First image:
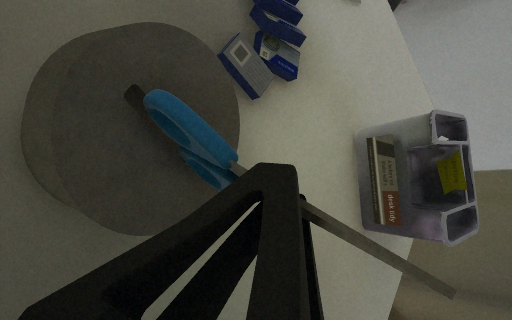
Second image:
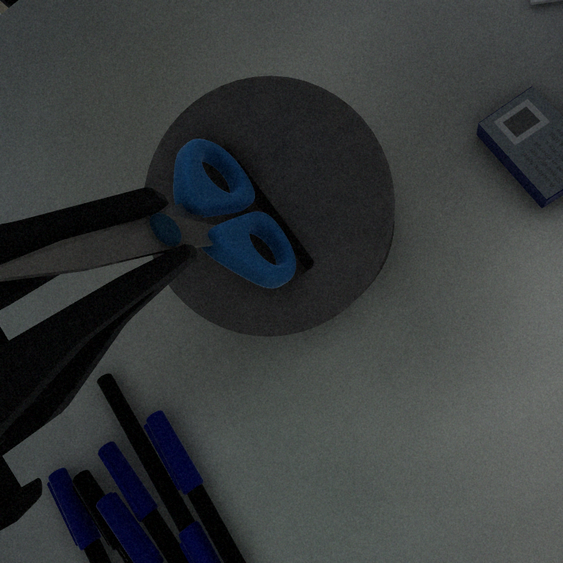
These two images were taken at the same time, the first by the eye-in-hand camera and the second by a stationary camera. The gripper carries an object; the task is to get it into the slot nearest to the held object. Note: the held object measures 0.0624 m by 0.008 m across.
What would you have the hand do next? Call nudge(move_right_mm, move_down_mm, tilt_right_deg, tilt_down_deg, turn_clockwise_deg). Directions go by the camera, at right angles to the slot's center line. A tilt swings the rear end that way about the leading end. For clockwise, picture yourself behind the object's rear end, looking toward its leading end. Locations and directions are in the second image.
nudge(0.3, 0.4, 8, -8, -4)
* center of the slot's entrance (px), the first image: (170, 134)
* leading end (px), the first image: (173, 135)
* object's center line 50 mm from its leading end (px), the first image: (232, 168)
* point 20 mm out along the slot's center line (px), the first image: (195, 139)
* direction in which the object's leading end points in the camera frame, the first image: [-0.67, -0.33, 0.67]
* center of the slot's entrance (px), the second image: (262, 210)
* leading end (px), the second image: (259, 208)
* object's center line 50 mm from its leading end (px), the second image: (202, 222)
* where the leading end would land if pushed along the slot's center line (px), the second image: (261, 209)
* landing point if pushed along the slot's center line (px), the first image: (169, 134)
